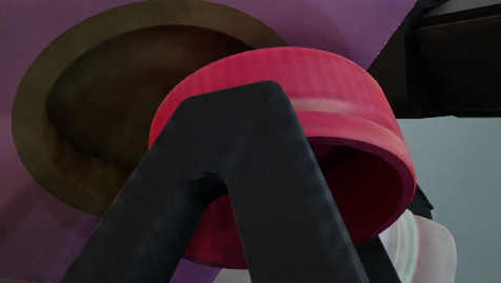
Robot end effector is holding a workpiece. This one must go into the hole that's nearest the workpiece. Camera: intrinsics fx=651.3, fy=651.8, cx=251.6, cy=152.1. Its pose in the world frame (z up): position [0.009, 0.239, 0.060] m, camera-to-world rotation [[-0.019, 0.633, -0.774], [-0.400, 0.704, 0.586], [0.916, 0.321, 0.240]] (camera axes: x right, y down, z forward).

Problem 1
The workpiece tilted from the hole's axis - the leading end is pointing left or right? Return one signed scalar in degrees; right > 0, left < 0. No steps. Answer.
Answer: 7
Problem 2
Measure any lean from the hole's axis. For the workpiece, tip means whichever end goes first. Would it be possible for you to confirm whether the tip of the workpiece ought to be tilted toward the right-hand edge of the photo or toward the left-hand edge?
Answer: It ought to be tilted toward the left-hand edge.
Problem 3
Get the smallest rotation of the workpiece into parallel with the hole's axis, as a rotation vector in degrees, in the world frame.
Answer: [3, 0, -11]
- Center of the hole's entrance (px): [167, 126]
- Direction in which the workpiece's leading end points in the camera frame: [-0.12, -0.82, 0.55]
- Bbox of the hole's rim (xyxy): [40, 25, 283, 206]
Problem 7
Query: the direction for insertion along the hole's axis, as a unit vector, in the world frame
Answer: [-0.97, 0.00, -0.26]
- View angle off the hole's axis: 43°
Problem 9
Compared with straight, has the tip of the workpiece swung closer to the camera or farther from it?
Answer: closer
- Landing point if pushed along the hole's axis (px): [259, 100]
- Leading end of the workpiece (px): [267, 122]
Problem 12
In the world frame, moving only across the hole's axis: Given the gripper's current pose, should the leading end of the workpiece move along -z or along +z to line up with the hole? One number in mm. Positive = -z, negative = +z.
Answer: 13.5
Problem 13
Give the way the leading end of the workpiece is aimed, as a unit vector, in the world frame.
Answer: [-0.95, -0.20, -0.24]
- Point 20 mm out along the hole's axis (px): [183, 213]
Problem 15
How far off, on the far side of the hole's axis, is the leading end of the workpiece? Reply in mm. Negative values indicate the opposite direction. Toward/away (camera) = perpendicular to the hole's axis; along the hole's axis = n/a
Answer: -0.5
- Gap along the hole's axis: 6.1 mm
